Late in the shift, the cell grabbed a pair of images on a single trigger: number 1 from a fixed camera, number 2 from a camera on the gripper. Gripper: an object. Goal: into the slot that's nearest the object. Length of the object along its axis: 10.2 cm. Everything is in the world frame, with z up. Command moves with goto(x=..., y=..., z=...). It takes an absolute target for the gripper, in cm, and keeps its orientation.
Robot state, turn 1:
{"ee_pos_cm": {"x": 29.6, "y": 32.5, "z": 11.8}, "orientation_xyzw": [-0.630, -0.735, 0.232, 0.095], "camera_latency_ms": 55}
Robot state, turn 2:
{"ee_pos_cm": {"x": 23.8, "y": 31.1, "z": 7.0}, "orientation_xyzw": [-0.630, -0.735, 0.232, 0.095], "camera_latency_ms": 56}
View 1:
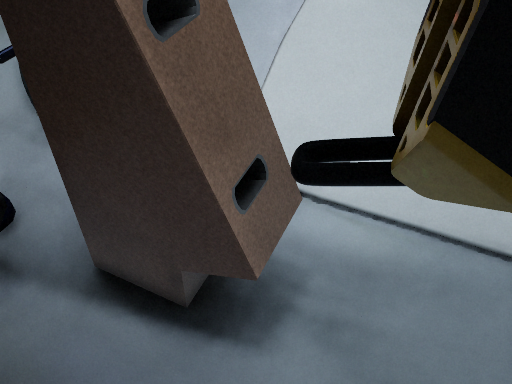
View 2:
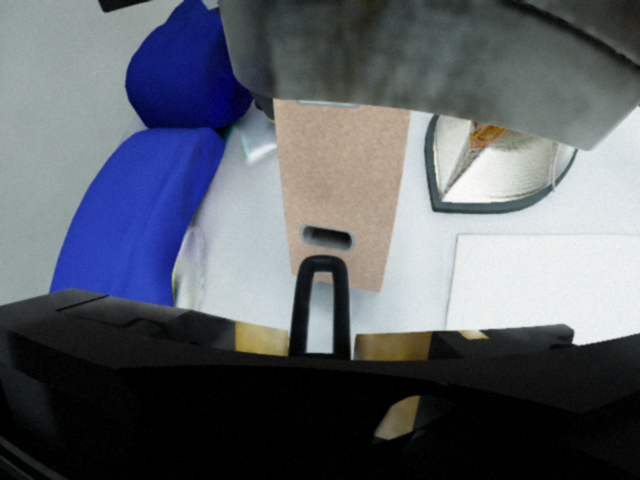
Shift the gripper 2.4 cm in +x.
goto(x=26.2, y=31.1, z=7.0)
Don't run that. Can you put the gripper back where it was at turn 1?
goto(x=29.6, y=32.5, z=11.8)
